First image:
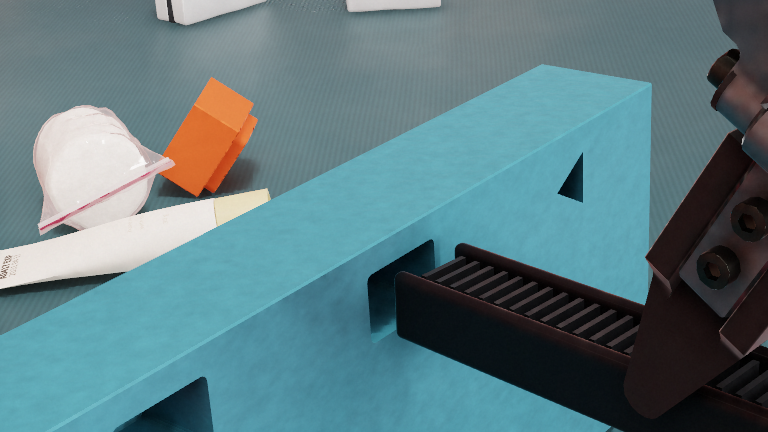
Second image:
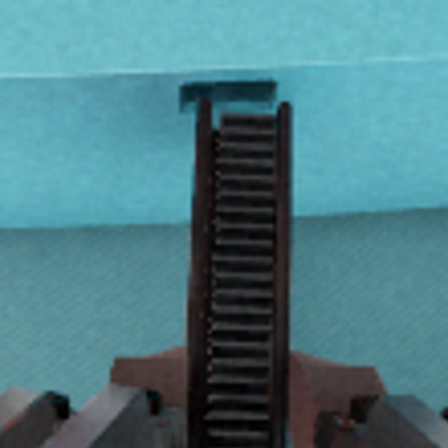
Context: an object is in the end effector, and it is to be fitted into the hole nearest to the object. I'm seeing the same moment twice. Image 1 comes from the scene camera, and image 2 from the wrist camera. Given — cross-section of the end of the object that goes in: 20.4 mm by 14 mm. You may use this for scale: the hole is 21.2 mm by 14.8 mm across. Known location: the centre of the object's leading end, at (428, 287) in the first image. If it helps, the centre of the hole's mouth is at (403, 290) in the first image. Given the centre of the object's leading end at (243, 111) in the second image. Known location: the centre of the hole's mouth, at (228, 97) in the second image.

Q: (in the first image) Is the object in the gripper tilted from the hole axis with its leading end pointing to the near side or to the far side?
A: Far side
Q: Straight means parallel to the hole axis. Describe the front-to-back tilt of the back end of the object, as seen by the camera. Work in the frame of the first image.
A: Leaning toward the camera
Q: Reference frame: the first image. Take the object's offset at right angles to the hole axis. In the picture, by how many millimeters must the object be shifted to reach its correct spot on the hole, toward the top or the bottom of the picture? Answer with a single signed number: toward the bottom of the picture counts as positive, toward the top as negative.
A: +1.9 mm
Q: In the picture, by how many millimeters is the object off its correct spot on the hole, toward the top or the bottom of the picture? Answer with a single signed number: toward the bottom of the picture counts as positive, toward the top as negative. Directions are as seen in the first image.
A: -1.9 mm
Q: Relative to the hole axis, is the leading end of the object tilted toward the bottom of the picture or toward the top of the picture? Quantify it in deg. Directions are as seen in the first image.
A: Up, 3°
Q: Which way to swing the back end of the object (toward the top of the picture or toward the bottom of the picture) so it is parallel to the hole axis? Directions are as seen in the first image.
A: Up
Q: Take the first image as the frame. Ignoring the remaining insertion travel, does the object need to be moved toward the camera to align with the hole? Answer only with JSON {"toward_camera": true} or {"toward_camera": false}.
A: {"toward_camera": true}
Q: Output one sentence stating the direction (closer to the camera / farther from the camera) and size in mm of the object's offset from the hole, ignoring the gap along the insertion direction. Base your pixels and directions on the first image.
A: The object is 2.4 mm farther from the camera.
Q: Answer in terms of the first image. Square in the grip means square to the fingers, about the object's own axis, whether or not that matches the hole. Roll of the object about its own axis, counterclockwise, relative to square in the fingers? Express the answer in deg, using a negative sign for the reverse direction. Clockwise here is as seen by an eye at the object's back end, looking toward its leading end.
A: -1
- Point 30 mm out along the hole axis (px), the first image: (531, 329)
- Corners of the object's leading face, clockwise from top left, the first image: (391, 272), (462, 239), (463, 301), (393, 338)
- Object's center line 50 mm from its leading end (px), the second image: (236, 332)
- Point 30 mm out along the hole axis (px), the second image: (238, 223)
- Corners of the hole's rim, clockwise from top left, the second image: (180, 83), (278, 78), (273, 109), (179, 114)
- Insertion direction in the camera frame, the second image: [-0.03, -0.82, 0.57]
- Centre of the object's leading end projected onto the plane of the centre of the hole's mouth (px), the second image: (241, 95)
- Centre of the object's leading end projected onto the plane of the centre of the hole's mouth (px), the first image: (412, 283)
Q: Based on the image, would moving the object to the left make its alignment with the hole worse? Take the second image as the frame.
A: No
